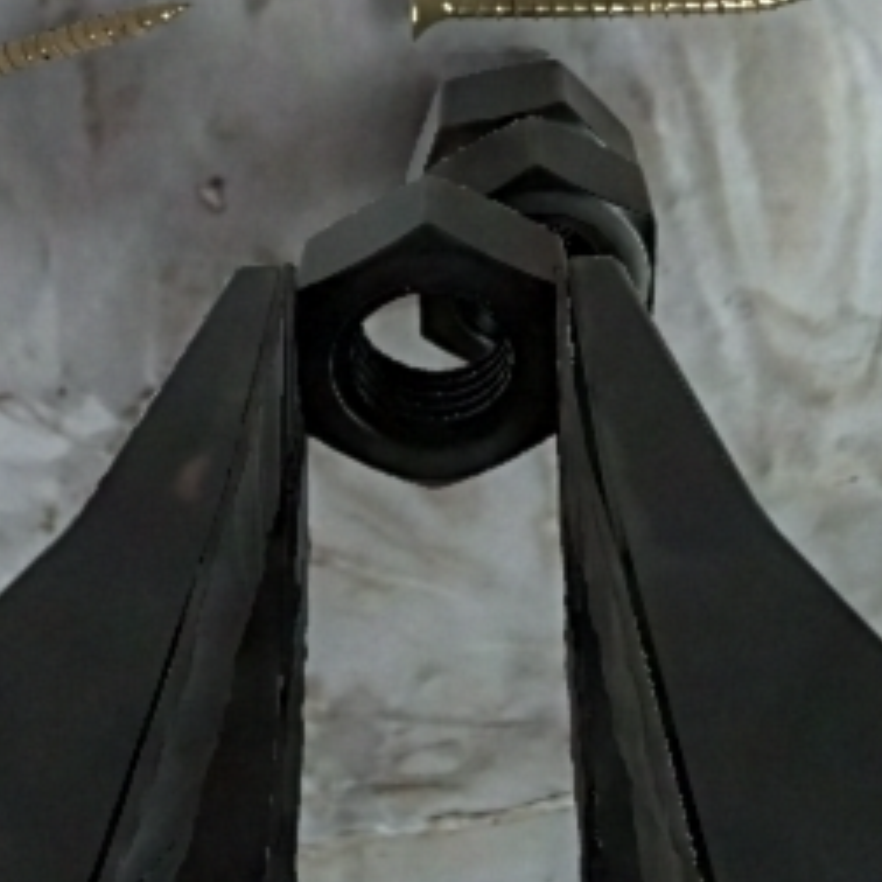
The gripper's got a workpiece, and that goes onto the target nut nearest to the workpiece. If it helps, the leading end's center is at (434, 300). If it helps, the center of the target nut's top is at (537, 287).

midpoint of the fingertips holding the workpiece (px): (432, 324)
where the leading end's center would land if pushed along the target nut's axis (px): (435, 264)
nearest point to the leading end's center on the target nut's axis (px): (540, 323)
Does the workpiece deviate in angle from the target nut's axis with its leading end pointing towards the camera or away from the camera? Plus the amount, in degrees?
away, 7 degrees
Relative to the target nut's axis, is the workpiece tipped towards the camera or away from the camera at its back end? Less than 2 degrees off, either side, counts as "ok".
towards
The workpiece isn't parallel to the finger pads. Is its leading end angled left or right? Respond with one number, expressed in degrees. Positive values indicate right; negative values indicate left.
0
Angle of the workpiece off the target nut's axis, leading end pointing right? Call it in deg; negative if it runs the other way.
0
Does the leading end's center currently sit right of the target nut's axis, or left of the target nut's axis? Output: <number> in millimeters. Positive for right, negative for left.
-8.7
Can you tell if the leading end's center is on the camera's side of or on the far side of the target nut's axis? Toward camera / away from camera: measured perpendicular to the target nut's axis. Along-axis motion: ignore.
camera's side
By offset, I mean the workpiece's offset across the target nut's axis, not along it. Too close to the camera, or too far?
Too close.
